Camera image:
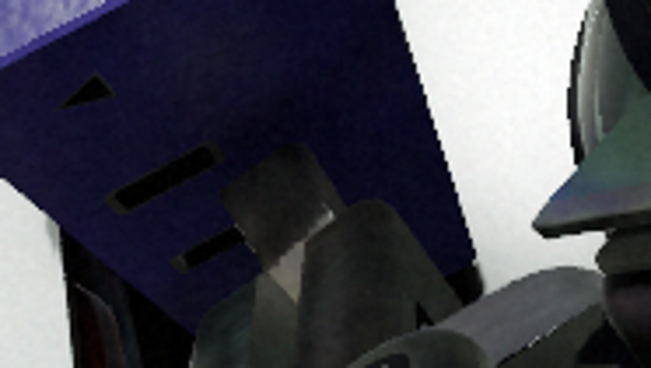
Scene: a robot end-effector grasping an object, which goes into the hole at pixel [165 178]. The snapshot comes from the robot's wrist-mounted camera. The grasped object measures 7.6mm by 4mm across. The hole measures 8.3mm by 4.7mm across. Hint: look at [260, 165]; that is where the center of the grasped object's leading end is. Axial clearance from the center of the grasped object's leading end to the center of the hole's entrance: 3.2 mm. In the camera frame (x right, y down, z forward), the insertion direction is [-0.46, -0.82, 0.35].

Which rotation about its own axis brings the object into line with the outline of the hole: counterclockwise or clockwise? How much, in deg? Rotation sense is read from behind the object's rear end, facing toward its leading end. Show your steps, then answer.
Across its leading end, its midline runs from [225, 192] to [296, 139]
Matched to the hole, that would run from [220, 191] to [300, 140]
So it's rolled about 20° counterclockwise
Answer: 20 deg clockwise

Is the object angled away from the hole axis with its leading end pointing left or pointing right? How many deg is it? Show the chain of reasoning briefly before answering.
Leading end at [260, 165]
10 mm back along its center line: [325, 271]
If it were straight, that would be at [315, 272]
The difference has a component of 10.3 px right
At about 12.86 px/mm, that's 10.3 / 12.86 = 0.8 mm
Its rear end leans asin(0.8 / 10) = 5° that way, so its leading end points left
Answer: 5 deg left

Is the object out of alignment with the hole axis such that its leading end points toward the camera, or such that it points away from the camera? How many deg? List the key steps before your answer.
If it were straight, the object would be seen about 69° from end-on
It's seen about 77° from end-on
Its rear end leans 77 - 69 = 8° away from the camera, so its leading end points toward the camera
Answer: 8 deg toward
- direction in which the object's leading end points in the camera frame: [-0.53, -0.82, 0.20]
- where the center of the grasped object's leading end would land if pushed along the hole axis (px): [243, 132]
